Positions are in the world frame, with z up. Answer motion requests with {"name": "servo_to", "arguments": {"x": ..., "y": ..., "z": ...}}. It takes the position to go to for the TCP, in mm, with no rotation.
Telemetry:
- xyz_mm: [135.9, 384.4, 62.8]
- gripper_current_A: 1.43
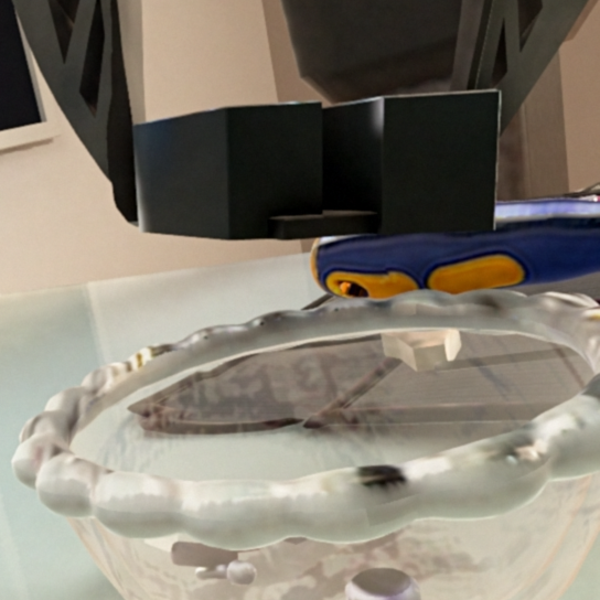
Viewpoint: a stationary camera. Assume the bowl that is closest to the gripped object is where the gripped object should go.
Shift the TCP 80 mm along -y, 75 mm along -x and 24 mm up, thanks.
{"name": "servo_to", "arguments": {"x": 60.9, "y": 304.4, "z": 86.8}}
